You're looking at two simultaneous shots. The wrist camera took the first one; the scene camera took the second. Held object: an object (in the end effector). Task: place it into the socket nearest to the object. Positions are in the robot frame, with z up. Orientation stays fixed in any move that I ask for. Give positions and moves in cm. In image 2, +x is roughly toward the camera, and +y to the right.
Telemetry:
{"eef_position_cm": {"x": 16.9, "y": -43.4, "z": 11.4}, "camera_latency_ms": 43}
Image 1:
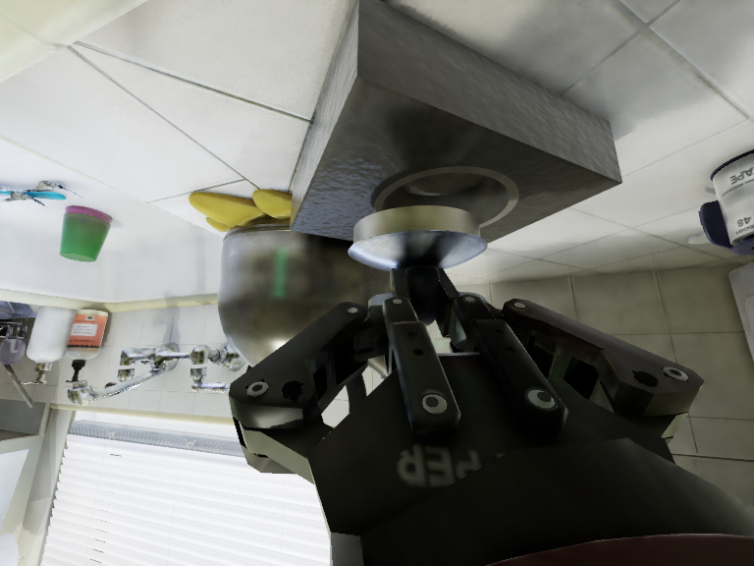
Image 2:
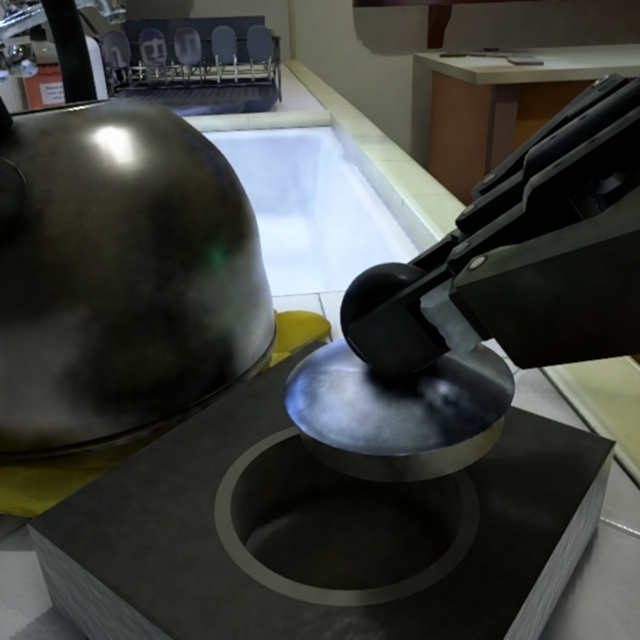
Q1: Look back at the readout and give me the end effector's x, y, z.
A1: {"x": 16.9, "y": -43.4, "z": 11.4}
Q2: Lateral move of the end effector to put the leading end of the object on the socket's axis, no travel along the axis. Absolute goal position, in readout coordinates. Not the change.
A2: {"x": 18.4, "y": -45.3, "z": 11.4}
